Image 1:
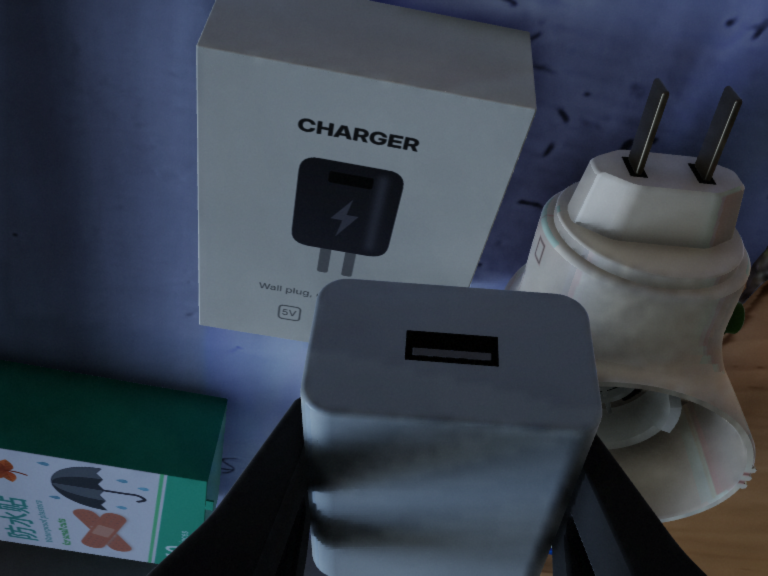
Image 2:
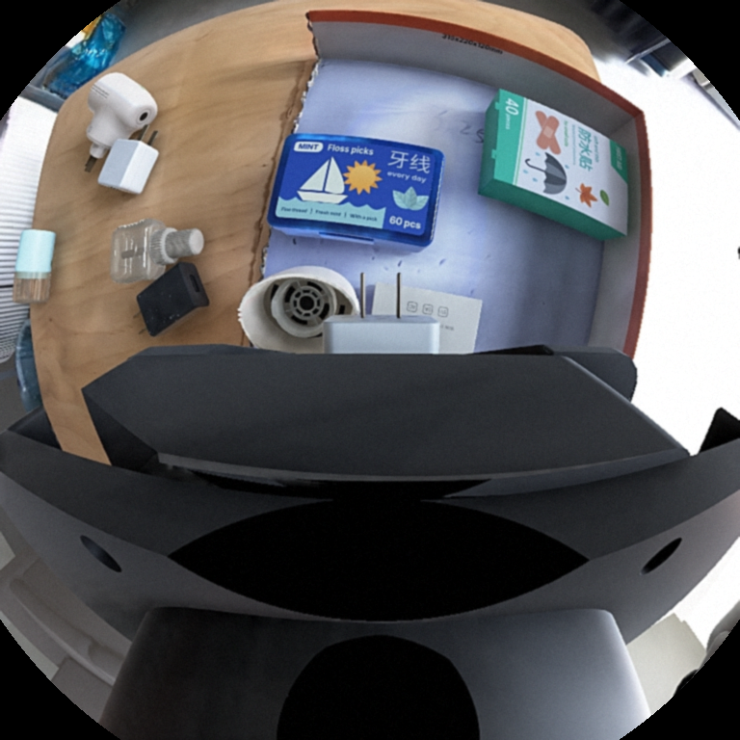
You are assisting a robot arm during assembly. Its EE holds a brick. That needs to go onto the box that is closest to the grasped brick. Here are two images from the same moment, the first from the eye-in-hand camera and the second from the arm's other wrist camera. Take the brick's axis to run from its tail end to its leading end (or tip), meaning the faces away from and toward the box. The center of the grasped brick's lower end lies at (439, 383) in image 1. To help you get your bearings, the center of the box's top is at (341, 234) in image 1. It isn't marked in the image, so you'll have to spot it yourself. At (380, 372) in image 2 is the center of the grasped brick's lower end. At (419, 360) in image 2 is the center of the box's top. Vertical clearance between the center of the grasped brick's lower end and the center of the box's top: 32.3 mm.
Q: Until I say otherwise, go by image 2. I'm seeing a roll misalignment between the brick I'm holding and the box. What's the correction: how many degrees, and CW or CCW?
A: 8° CW
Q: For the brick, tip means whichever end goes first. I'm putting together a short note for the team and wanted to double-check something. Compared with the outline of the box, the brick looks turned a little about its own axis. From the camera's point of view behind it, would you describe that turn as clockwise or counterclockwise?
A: Counterclockwise
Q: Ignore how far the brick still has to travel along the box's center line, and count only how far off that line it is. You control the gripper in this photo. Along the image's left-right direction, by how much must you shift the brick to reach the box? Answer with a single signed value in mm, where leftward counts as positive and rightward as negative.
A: -20.2 mm
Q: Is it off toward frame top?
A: Yes
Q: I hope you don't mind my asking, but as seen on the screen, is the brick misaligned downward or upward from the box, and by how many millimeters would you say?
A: Upward, 1.1 mm
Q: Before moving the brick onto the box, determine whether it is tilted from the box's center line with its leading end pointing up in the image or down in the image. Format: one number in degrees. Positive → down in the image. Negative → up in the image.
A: -3
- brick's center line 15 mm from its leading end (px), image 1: (437, 460)
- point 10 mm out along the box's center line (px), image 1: (335, 272)
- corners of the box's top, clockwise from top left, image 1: (194, 43), (539, 108), (441, 365), (197, 325)
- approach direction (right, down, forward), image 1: [0.07, -0.75, 0.66]
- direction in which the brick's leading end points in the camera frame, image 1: [0.07, -0.71, 0.70]
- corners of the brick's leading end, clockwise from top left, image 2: (334, 314), (427, 315), (421, 425), (338, 424)
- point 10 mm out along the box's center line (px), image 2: (422, 364)
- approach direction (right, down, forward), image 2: [0.03, -0.23, 0.97]
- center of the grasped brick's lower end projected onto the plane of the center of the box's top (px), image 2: (380, 357)
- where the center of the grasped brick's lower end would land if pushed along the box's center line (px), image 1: (444, 246)
